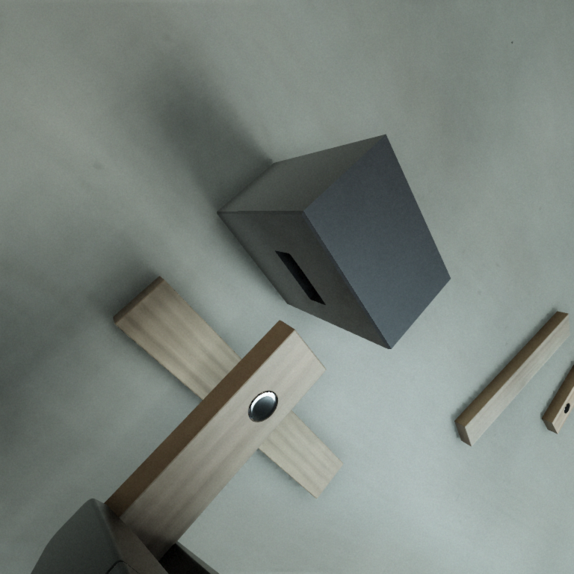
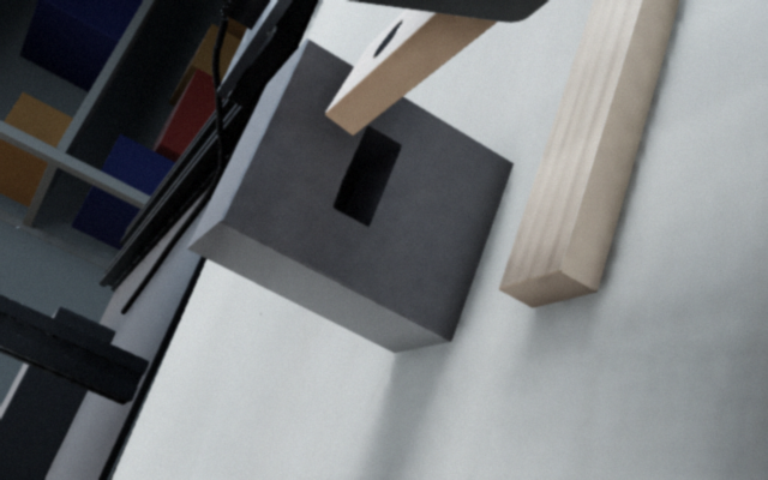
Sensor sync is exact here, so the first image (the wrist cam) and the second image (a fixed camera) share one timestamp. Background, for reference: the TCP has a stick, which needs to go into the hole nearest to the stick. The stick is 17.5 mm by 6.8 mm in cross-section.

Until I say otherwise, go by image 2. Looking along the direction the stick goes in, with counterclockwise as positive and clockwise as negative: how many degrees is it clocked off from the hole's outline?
-8°
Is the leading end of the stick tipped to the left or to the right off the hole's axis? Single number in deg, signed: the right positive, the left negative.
-1
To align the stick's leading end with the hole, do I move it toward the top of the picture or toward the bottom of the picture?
Down
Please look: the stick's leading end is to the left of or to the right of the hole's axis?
Left
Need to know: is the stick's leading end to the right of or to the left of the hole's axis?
Left
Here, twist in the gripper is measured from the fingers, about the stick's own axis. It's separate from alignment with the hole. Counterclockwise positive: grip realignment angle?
+7°
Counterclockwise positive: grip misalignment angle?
-7°
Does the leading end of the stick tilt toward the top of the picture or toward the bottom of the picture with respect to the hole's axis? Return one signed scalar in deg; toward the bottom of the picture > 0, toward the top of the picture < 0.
1
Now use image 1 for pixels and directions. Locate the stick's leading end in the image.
(304, 344)
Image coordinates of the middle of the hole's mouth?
(301, 278)
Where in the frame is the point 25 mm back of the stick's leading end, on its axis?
(231, 424)
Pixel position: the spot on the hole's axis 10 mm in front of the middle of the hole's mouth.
(275, 303)
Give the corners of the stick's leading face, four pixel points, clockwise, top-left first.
(279, 318), (295, 328), (327, 369), (311, 358)
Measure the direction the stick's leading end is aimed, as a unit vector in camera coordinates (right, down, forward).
[0.68, -0.69, 0.24]
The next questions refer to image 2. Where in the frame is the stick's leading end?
(360, 90)
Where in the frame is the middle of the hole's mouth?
(367, 175)
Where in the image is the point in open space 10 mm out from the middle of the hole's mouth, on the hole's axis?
(389, 161)
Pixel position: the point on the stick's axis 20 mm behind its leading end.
(410, 46)
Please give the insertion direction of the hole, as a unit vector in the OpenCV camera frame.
[-0.42, 0.20, 0.88]
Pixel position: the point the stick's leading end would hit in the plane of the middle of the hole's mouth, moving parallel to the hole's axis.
(332, 114)
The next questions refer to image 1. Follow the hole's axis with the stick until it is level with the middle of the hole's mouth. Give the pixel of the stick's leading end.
(339, 307)
